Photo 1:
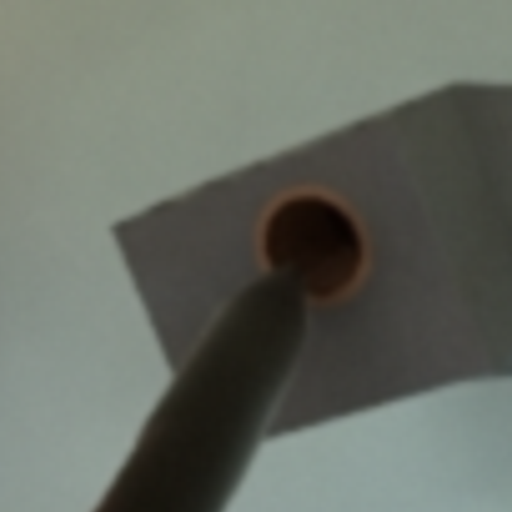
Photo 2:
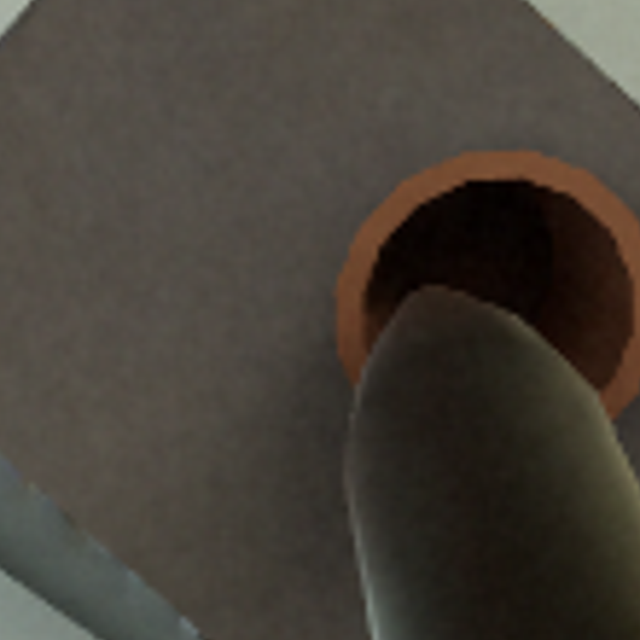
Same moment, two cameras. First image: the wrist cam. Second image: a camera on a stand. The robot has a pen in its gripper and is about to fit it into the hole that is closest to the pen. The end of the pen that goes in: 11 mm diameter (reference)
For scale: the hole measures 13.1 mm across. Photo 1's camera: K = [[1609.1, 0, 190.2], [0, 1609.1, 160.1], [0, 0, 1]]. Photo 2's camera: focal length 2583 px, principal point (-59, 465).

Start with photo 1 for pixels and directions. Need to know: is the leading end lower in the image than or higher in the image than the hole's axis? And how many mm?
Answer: Lower, 3.2 mm

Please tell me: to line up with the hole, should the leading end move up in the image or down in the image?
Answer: Up

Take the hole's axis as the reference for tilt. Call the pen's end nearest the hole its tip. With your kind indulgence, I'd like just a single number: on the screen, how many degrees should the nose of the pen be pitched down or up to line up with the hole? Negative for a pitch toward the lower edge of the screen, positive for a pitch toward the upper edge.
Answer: -5.5°

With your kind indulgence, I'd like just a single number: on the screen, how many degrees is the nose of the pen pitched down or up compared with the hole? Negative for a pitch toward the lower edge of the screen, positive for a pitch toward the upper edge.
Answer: +5.5°

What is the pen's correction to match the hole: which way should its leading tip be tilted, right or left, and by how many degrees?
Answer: Right, 10.8 degrees
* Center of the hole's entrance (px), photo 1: (312, 247)
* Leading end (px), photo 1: (291, 275)
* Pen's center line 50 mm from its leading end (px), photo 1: (184, 465)
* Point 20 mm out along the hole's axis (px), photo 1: (246, 289)
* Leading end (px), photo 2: (432, 316)
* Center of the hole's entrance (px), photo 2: (497, 312)
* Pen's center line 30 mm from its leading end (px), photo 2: (521, 588)
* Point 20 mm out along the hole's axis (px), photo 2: (576, 377)
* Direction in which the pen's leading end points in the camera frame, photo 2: [0.06, -0.39, 0.92]
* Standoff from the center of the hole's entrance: 2.8 mm
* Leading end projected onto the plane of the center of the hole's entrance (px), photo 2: (424, 308)
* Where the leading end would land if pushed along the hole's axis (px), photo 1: (300, 269)
